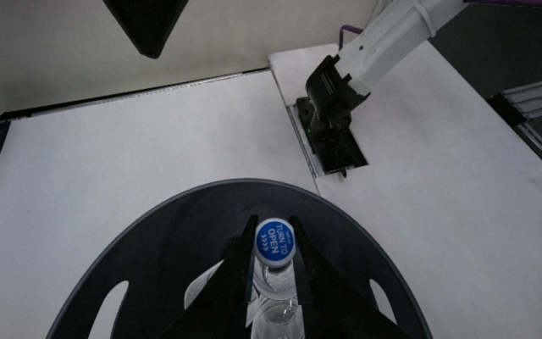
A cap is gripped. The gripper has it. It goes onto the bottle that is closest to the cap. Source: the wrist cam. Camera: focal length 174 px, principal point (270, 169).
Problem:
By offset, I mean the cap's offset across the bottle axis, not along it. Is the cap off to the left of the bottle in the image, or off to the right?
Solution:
It's off to the left.
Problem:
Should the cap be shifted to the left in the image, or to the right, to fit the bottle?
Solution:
It should be shifted to the right.
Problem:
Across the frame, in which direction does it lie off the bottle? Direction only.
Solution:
left
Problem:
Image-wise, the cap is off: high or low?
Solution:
High
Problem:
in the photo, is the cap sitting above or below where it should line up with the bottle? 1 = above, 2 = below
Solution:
1
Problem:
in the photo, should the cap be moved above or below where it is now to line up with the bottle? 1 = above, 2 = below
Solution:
2
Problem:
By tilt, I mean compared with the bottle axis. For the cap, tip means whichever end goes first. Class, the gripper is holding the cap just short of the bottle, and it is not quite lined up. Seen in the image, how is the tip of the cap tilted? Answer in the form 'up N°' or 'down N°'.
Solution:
down 9°
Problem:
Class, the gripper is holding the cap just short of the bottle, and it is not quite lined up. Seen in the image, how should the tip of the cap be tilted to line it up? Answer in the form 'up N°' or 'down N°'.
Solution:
up 9°
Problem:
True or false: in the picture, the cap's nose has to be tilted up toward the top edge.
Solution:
True
